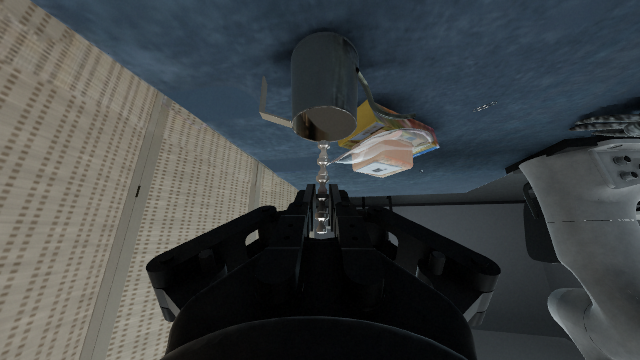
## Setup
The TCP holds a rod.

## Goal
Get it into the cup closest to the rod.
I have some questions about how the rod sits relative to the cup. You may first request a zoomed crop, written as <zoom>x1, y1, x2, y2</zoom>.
<zoom>230, 40, 390, 200</zoom>
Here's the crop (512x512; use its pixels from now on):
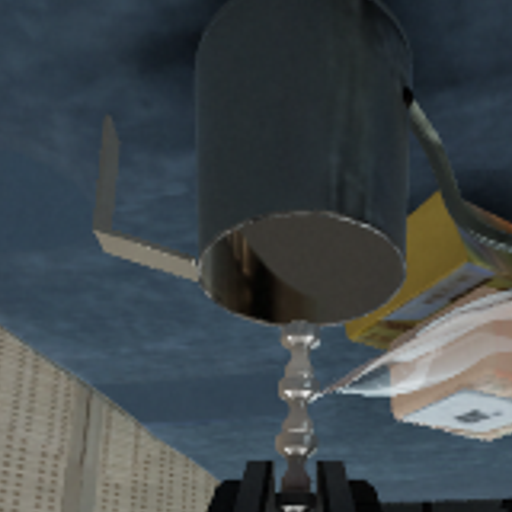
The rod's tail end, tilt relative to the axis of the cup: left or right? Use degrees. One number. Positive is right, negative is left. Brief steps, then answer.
Leading end at (300, 329)
50 mm back along its center line: (296, 500)
If it were straight, that would be at (301, 500)
The difference has a component of 4.9 px left
At about 3.78 px/mm, that's 4.9 / 3.78 = 1.3 mm
Its tail end leans asin(1.3 / 50) = 1° that way, so its leading end points right
Answer: -1
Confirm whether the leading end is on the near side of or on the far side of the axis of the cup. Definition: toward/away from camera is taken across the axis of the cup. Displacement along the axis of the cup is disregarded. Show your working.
Leading end at (300, 329), cup at (301, 279)
Gap along the axis ≈ 22.9 mm
Pushed straight in, it lands at (300, 259)
Its miss has a component of 20.2 px to the near side
Scale that way ≈ 1.82 px/mm
Offset = 20.2 / 1.82 = 11.1 mm
Answer: Near side
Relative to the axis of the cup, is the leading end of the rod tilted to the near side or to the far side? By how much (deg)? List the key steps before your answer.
If it were straight, the rod would be seen about 63° from end-on
It's seen about 63° from end-on
Its tail end leans 63 - 63 = 0°
Answer: 0 degrees
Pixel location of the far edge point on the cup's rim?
(301, 326)
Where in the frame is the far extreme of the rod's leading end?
(300, 338)
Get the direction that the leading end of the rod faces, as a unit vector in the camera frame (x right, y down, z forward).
[0.03, -0.96, 0.27]
